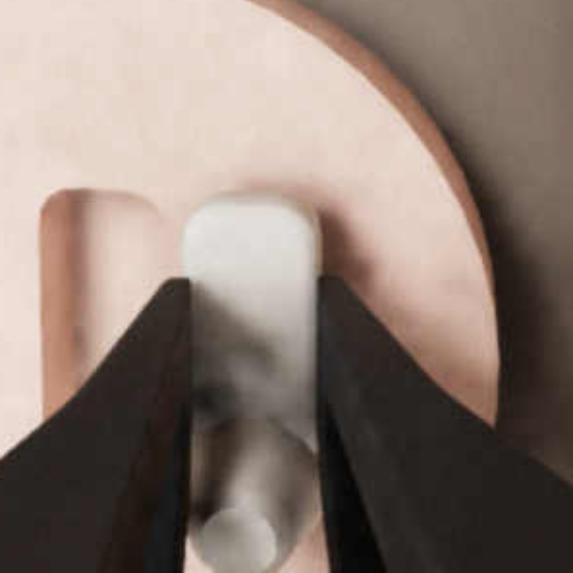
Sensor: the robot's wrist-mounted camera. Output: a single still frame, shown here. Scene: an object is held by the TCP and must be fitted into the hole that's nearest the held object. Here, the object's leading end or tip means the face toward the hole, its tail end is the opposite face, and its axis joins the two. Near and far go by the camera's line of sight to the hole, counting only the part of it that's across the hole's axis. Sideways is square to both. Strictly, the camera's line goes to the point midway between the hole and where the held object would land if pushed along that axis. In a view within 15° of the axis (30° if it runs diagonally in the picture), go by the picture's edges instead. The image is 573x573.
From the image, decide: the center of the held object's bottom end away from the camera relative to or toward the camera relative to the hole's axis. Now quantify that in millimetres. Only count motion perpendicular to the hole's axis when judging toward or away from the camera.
toward, 16.7 mm
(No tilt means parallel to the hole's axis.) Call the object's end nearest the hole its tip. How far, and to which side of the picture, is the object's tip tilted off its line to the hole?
5° to the left
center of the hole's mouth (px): (106, 352)
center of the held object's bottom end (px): (258, 357)
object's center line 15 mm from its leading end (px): (241, 415)
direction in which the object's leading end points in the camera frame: [0.11, -0.18, 0.98]
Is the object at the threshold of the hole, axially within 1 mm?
no
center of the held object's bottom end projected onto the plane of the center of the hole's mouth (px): (267, 339)
